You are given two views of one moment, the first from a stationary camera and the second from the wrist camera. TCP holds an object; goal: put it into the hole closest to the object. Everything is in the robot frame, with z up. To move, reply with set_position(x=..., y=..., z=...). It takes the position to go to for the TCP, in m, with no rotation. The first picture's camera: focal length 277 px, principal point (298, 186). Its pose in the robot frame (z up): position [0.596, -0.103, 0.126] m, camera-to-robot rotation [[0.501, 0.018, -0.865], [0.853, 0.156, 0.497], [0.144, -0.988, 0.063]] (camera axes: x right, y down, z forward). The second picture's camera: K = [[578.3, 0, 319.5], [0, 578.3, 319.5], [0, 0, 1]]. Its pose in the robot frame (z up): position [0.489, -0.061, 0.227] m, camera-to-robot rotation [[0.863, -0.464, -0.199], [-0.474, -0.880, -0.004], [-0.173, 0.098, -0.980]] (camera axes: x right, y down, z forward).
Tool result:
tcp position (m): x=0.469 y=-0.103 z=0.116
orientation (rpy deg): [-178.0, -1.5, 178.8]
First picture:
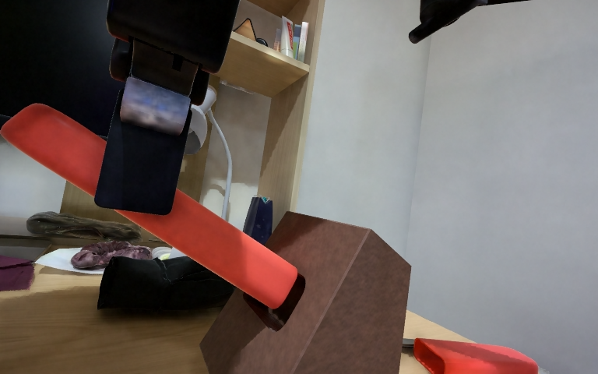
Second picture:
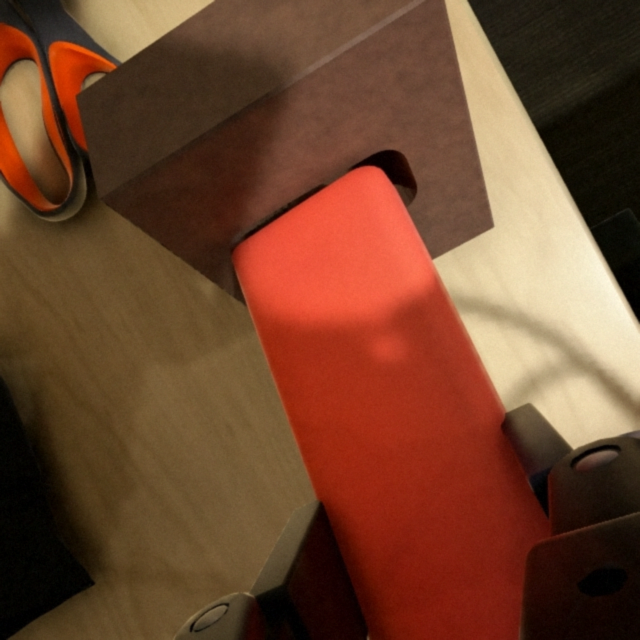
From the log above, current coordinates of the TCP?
x=0.469 y=-0.103 z=0.116
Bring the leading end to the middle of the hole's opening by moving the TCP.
set_position(x=0.472, y=-0.103, z=0.113)
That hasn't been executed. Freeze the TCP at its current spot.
set_position(x=0.469, y=-0.103, z=0.116)
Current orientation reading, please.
[-178.0, -1.5, 178.8]
